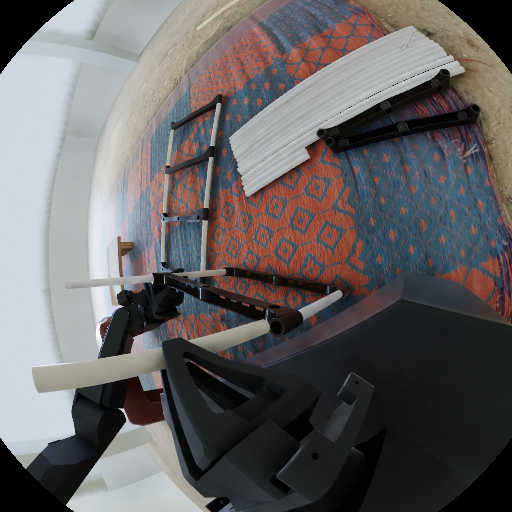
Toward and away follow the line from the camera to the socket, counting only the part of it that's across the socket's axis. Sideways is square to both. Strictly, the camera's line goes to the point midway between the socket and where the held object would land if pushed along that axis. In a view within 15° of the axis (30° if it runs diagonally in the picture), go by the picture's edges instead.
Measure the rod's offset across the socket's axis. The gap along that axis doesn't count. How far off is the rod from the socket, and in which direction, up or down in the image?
6.1 mm up

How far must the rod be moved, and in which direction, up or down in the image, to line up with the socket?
6.1 mm down

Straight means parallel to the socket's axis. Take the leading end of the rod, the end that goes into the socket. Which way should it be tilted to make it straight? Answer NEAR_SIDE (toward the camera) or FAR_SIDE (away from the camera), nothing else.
NEAR_SIDE

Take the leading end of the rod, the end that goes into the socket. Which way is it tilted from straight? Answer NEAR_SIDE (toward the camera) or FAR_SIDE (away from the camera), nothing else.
FAR_SIDE

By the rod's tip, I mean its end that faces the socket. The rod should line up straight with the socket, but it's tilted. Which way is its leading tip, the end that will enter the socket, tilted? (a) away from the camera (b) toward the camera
a

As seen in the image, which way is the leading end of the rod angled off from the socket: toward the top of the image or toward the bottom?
bottom

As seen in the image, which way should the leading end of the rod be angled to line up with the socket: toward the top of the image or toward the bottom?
top

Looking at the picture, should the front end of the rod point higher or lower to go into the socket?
higher
